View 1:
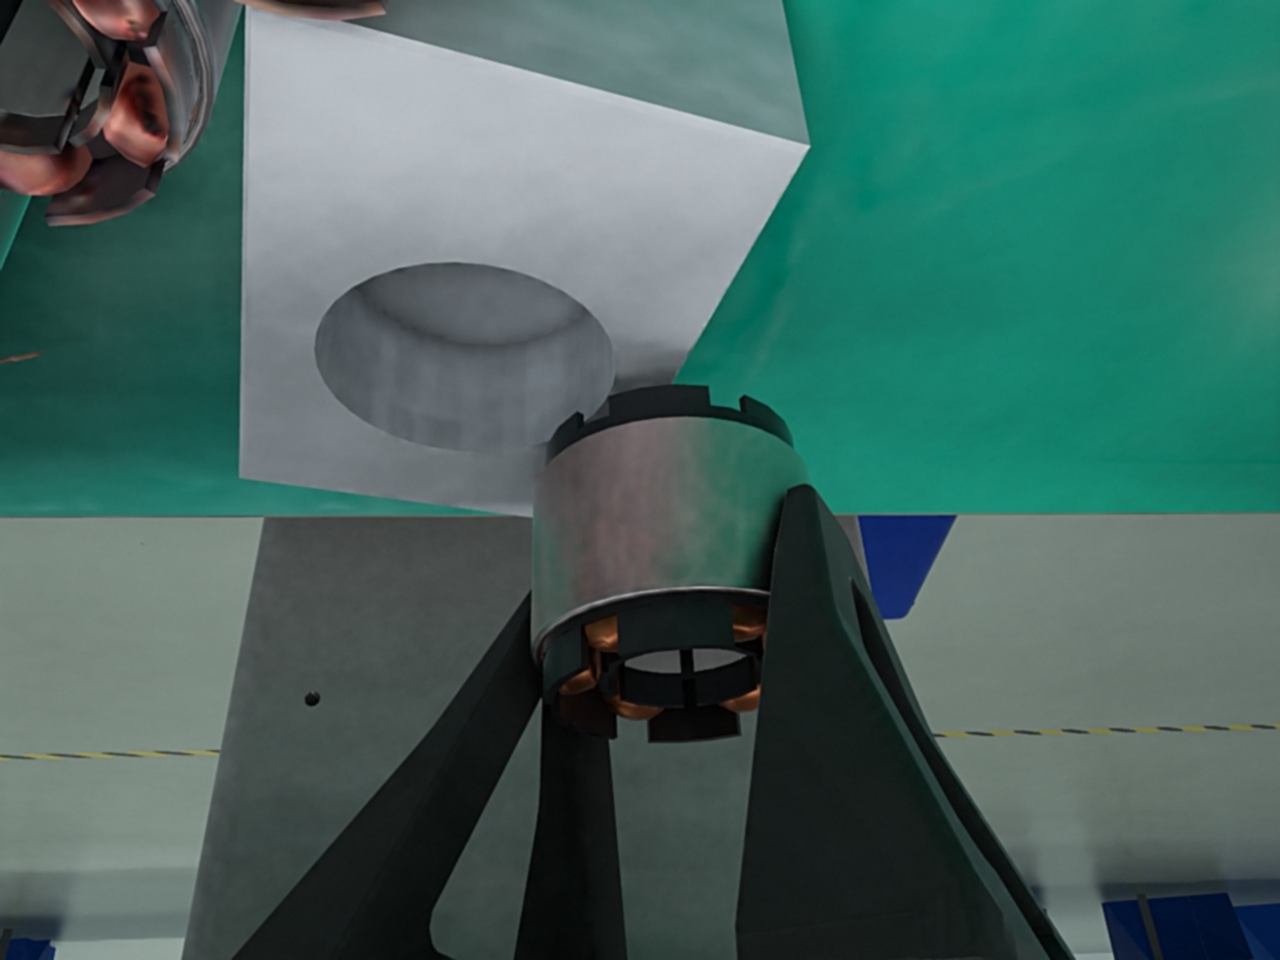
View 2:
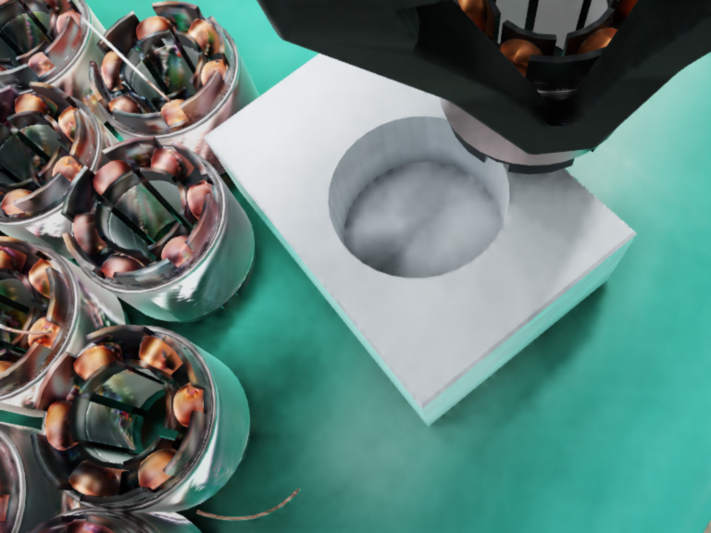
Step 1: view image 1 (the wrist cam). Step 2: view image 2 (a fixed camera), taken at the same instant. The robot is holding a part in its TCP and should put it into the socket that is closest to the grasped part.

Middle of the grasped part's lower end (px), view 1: [669, 459]
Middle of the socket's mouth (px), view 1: [468, 368]
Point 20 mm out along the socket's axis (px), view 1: [460, 475]
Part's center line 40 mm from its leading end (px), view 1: [686, 693]
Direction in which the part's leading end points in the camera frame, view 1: [-0.05, -0.85, 0.53]
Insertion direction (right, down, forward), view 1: [-0.04, -0.84, 0.54]
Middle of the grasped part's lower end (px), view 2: [528, 101]
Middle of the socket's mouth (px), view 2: [416, 193]
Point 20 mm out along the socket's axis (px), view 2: [411, 153]
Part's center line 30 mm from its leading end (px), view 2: [546, 15]
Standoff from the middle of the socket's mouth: 0.93 cm
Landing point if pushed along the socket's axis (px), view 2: [525, 122]
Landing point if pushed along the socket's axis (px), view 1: [666, 413]
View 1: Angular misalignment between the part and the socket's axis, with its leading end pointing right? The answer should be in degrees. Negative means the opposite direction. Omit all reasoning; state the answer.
0
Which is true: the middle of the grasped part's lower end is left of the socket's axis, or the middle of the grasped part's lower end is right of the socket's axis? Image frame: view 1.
Right
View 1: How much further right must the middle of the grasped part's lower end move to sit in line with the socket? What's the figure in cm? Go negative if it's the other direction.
-3.22
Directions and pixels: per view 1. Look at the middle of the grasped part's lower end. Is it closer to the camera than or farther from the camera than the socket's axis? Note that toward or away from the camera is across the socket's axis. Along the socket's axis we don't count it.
Farther
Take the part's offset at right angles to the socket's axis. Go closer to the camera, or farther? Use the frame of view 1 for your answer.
Closer.
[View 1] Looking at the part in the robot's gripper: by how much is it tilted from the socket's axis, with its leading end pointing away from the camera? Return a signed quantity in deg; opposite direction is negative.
-1
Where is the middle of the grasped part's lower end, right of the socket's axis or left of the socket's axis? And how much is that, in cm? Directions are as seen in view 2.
Right, 2.69 cm
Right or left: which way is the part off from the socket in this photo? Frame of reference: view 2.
It's off to the right.
